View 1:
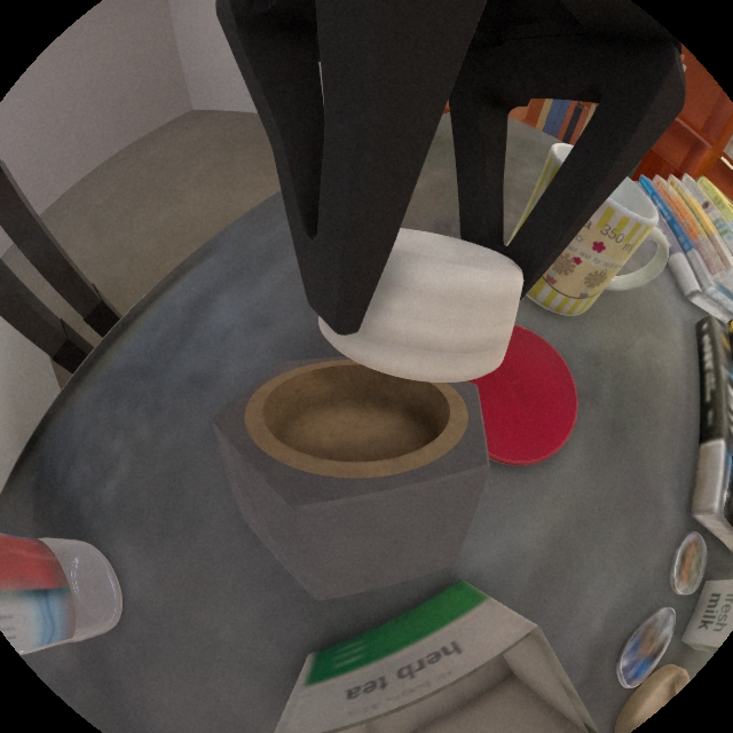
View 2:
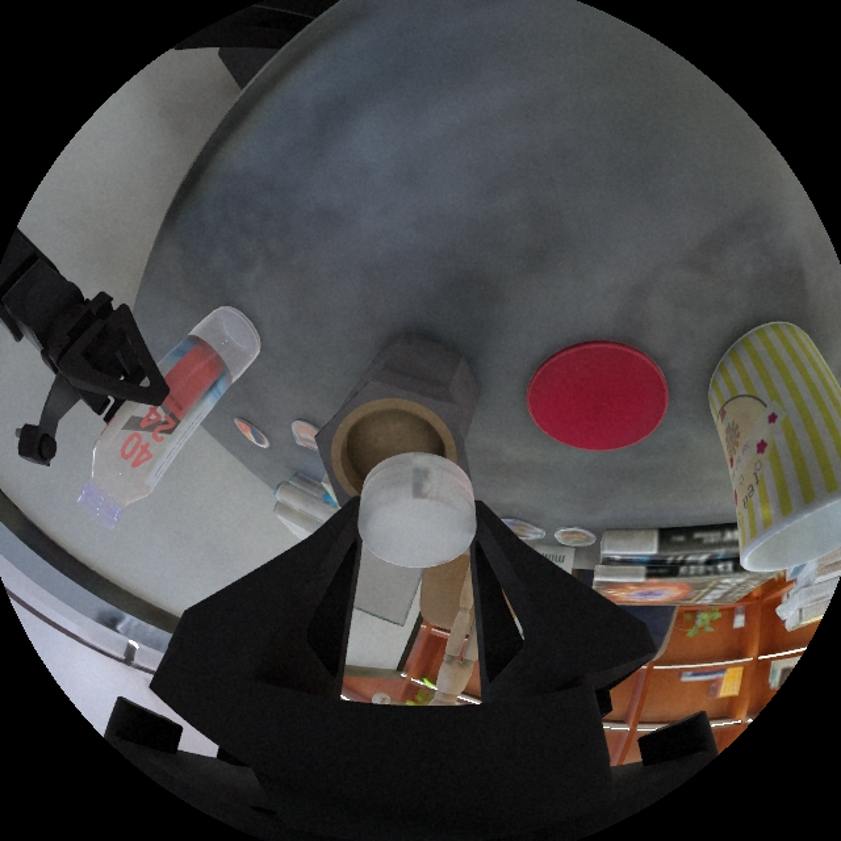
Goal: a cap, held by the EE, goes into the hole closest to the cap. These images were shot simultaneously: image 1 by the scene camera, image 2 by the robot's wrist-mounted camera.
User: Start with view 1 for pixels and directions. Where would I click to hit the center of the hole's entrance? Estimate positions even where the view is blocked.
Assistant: (356, 401)
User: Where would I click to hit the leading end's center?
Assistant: (412, 331)
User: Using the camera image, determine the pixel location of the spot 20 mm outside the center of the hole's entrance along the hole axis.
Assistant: (356, 321)
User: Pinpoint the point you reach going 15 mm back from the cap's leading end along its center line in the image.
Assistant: (425, 266)
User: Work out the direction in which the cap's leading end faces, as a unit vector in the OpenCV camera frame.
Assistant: [-0.11, 0.84, 0.53]
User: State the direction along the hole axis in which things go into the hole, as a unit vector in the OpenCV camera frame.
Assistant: [-0.01, 0.92, 0.39]
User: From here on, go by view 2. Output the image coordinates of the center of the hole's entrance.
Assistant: (393, 460)
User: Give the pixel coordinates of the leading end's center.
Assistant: (417, 496)
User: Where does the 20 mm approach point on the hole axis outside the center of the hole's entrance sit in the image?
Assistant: (388, 482)
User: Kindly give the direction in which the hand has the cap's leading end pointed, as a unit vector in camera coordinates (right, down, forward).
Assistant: [0.00, -0.45, 0.89]
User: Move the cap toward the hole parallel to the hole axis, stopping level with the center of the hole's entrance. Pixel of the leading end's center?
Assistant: (417, 475)
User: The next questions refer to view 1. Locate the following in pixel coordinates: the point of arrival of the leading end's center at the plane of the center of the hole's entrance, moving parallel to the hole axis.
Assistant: (407, 401)
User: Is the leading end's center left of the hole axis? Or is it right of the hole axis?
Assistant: right
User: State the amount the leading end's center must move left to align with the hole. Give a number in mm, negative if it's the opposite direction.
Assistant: +12.6
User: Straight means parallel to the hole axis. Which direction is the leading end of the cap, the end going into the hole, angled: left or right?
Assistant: left
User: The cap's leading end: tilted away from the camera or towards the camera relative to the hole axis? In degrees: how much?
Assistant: 9° away
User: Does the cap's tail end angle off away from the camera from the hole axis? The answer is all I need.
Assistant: no
